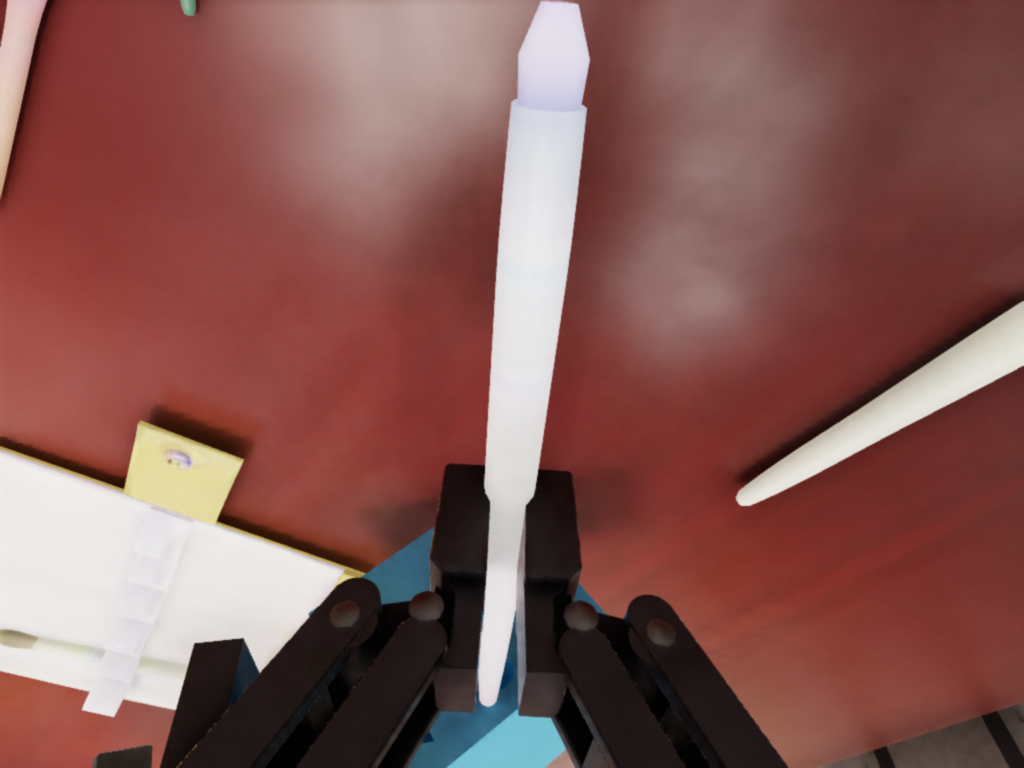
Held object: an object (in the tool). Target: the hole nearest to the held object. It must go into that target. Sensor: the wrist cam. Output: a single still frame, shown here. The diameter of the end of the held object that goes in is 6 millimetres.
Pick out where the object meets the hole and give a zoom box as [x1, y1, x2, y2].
[400, 608, 560, 768]
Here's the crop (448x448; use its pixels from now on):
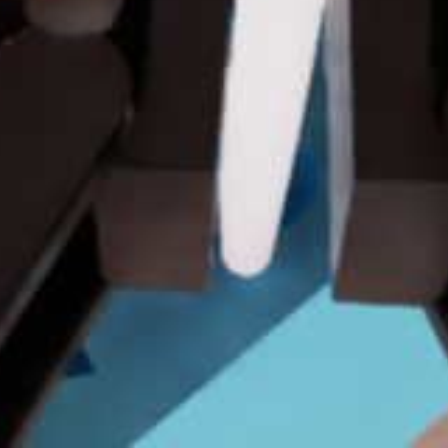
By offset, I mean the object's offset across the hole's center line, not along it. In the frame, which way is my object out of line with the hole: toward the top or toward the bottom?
bottom
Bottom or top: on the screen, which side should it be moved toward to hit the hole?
top
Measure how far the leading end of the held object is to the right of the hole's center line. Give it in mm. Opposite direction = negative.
-2.2
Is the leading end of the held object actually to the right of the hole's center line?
no
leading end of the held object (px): (246, 255)
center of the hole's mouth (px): (273, 180)
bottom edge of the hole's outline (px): (272, 231)
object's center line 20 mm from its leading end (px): (256, 155)
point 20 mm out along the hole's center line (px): (204, 74)
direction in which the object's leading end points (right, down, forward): [-0.07, 0.76, 0.65]
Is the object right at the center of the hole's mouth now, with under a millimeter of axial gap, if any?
yes
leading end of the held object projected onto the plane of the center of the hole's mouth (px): (247, 257)
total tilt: 20°
